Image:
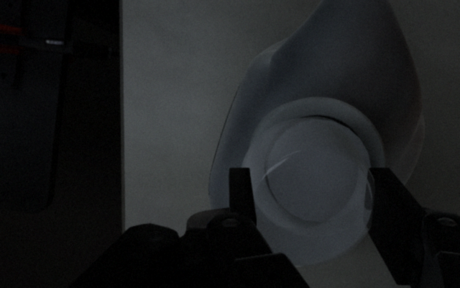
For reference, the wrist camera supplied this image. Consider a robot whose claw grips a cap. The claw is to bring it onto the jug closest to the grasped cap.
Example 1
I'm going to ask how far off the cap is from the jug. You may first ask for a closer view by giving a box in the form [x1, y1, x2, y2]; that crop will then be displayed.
[190, 30, 430, 270]
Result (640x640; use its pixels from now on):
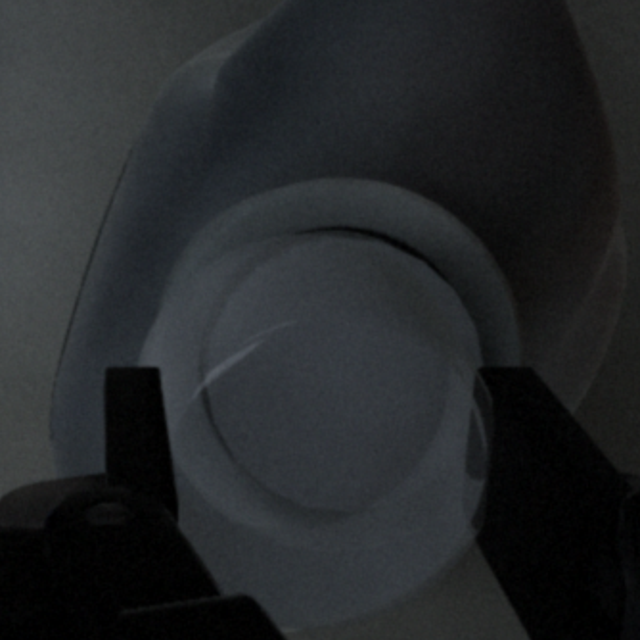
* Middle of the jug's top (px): [344, 375]
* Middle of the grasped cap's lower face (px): [295, 390]
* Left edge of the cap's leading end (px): [131, 395]
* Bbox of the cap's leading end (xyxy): [134, 233, 455, 534]
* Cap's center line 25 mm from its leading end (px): [325, 473]

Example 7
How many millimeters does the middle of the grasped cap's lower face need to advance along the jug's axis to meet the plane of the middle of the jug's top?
Unclear when looking along the axis: roughly 0 to 12 mm. A side view would help.
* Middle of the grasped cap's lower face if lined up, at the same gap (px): [348, 382]
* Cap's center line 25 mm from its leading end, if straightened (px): [304, 417]
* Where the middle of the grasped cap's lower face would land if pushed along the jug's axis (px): [292, 383]

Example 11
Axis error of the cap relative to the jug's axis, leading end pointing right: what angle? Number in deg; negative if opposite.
-6.0

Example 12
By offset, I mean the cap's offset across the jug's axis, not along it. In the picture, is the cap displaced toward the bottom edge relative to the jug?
Yes

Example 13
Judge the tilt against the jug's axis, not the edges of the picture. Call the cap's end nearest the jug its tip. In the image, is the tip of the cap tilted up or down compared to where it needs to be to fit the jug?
up

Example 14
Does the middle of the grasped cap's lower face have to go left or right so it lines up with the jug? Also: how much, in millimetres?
Right, 7.4 mm

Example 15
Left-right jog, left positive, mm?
-7.4 mm
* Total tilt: 17.3°
